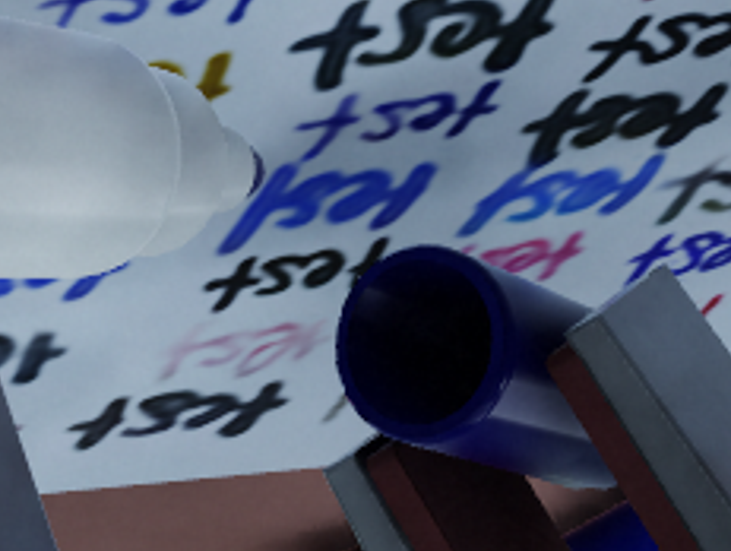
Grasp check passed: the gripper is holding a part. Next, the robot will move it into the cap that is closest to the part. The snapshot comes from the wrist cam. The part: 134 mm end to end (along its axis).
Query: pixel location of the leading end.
(257, 172)
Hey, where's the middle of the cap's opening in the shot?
(417, 341)
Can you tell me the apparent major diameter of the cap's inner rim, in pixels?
167 px
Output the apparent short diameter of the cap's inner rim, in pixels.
144 px
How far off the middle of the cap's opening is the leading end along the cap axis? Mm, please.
30 mm
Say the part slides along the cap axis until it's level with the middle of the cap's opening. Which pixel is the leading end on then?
(457, 254)
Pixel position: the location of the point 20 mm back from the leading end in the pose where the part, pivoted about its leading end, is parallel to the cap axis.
(97, 107)
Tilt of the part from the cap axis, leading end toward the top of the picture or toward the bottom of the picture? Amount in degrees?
up, 7°
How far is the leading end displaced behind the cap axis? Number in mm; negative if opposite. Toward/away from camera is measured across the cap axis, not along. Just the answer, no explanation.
-1
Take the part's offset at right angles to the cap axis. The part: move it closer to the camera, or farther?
Farther
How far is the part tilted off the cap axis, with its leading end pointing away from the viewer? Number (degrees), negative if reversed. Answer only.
10
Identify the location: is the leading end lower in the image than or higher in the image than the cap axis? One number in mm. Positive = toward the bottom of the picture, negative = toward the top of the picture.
-8
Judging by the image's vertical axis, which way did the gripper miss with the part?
Up
